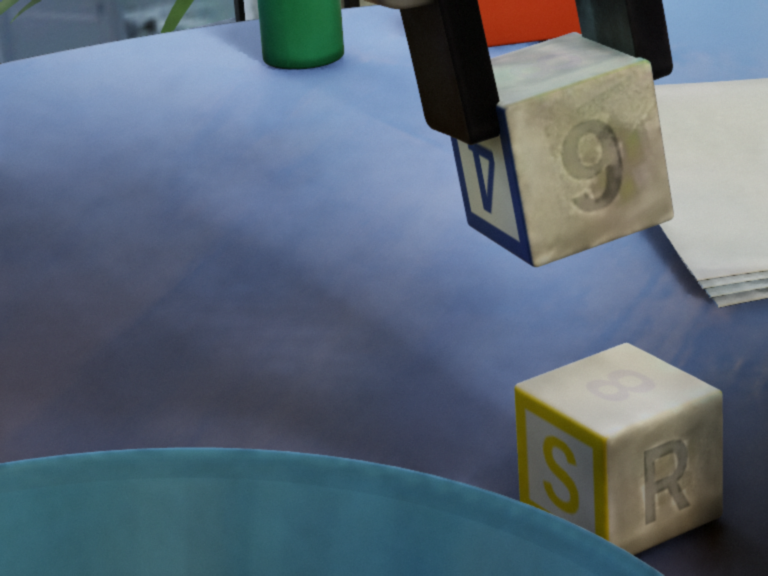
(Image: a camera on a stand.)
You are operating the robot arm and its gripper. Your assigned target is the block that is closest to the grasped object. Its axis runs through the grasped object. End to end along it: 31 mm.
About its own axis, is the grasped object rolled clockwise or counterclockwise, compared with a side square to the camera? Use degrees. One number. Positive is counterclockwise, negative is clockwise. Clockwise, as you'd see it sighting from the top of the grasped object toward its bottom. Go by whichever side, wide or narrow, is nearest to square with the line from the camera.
24.1
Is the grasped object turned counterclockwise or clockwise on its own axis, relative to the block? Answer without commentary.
Clockwise
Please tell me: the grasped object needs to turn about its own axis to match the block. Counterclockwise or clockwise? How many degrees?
10.5° counterclockwise
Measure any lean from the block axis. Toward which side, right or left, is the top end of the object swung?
left
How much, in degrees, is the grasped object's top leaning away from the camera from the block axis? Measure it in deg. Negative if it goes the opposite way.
0.8
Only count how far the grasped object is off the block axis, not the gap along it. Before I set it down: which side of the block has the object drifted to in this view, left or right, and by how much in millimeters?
Left, 8.2 millimeters
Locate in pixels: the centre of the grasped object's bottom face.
[569, 223]
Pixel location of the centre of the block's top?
[617, 386]
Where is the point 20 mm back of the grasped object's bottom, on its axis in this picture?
[552, 124]
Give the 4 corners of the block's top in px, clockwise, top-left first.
[510, 383], [627, 339], [725, 389], [606, 438]
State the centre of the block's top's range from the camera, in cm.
39.1 cm
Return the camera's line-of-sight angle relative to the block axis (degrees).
62.6
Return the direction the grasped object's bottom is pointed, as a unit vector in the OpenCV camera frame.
[0.19, 0.90, 0.38]
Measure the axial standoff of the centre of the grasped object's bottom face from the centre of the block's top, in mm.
34.7
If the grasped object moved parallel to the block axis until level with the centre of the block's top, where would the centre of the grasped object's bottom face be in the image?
[574, 387]
